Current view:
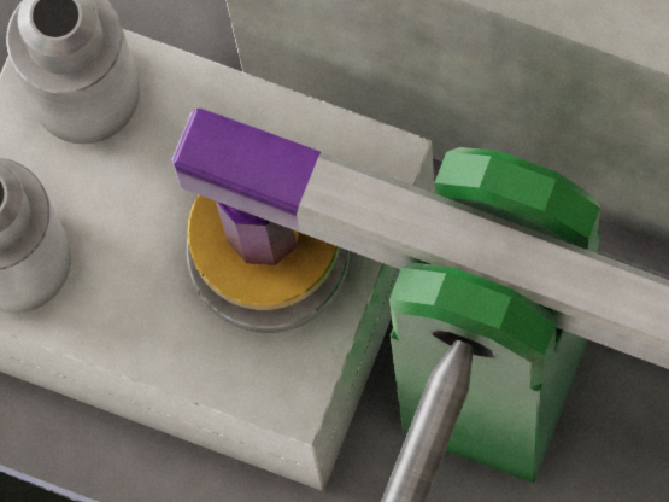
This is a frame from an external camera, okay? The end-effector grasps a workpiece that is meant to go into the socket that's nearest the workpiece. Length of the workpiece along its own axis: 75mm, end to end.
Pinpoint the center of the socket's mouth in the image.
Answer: (463, 343)

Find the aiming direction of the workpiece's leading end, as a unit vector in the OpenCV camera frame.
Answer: [0.36, -0.91, 0.20]

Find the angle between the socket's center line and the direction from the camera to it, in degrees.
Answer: 79

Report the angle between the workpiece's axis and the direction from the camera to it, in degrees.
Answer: 81

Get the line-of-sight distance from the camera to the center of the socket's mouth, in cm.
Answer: 56.8 cm

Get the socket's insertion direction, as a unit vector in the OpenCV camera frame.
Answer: [0.36, -0.91, 0.22]

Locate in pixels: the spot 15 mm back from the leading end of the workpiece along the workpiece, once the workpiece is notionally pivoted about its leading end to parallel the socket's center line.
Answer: (427, 439)

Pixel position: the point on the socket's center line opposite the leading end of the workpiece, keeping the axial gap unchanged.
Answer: (460, 351)

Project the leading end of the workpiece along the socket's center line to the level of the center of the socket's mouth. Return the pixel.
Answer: (467, 336)

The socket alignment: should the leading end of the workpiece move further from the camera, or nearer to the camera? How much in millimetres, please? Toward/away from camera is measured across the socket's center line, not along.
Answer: 6.4 mm further

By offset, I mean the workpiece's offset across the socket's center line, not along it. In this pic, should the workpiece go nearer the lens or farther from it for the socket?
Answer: Farther

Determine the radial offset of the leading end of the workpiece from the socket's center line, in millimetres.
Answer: 6.4
